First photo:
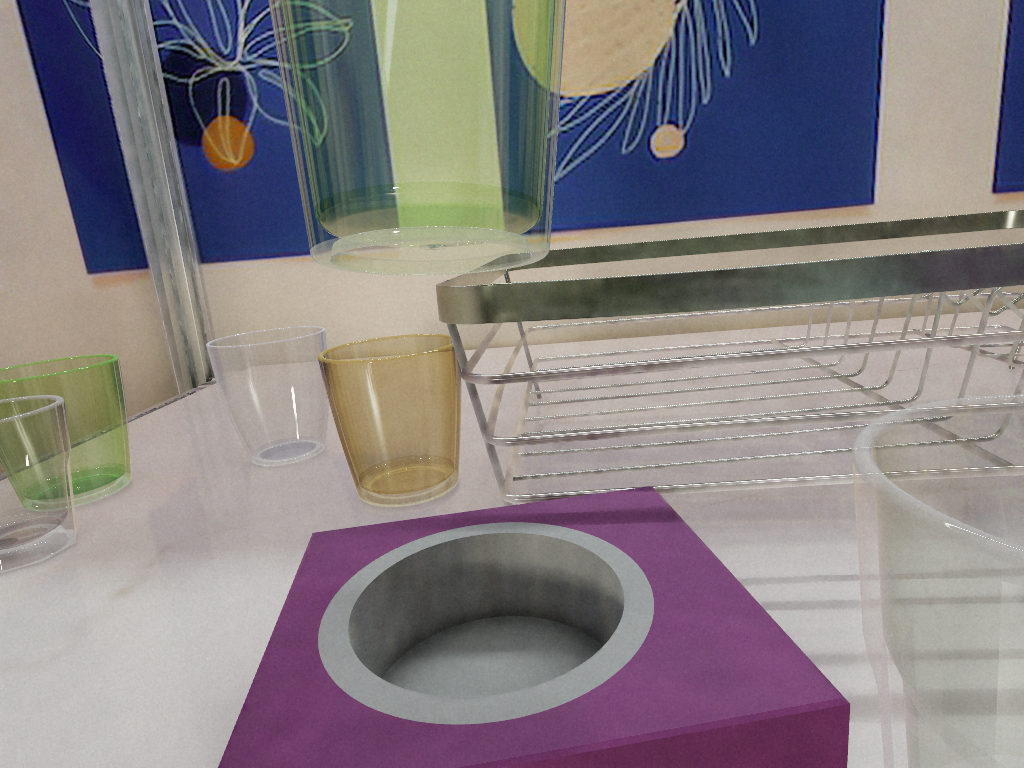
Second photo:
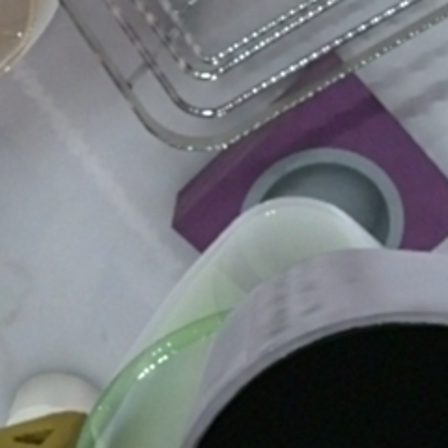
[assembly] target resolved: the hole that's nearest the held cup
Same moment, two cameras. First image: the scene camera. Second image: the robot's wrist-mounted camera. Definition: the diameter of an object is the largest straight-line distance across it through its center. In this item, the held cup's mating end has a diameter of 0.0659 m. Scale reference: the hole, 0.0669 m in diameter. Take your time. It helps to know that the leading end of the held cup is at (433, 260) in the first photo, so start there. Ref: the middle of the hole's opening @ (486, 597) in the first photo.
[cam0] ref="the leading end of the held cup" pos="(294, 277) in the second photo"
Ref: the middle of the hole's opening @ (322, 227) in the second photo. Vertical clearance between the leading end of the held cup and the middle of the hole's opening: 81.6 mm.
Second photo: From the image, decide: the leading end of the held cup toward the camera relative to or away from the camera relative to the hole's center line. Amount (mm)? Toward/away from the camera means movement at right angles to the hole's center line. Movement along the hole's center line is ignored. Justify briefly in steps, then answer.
The second photo: leading end at (294, 277), hole at (322, 227)
The first photo: leading end at (433, 260), hole at (486, 597)
Let g be the gap along the axis, d the offset away from the second photo's camera, and s the offset to the right in the second photo
s ≈ -16.4 mm
In the second photo it looks 14.2 mm out along the axis: 0.43 g + 0.9 d + 0.05 s = 14.2
In the first photo it looks 83.4 mm out along the axis: 0.84 g - 0.47 d - 0.25 s = 83.4
Solving: g = 81.9 mm, d = -22.4 mm
Answer: 22.4 mm toward

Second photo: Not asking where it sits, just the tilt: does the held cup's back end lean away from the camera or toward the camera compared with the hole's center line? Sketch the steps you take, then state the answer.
If it were straight, the held cup would be seen about 29° from end-on
It's seen about 18° from end-on
Its back end leans 29 - 18 = 11° toward the camera, so its leading end points away from the camera
Answer: toward

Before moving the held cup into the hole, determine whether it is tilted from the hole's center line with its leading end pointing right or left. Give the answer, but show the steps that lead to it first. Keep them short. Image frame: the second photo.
Leading end at (294, 277)
10 mm back along its center line: (294, 286)
If it were straight, that would be at (296, 291)
The difference has a component of 0.9 px left
At about 2.86 px/mm, that's 0.9 / 2.86 = 0.3 mm
Its back end leans asin(0.3 / 10) = 2° that way, so its leading end points right
Answer: right

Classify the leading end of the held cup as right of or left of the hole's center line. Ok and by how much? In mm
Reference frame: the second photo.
16.4 mm left
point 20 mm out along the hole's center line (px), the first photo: (478, 523)
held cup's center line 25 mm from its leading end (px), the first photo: (428, 162)
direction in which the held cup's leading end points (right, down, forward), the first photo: [0.04, 1.00, 0.05]
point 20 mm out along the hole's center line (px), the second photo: (327, 245)
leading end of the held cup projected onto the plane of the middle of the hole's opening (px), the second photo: (278, 195)
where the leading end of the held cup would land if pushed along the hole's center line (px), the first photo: (466, 546)
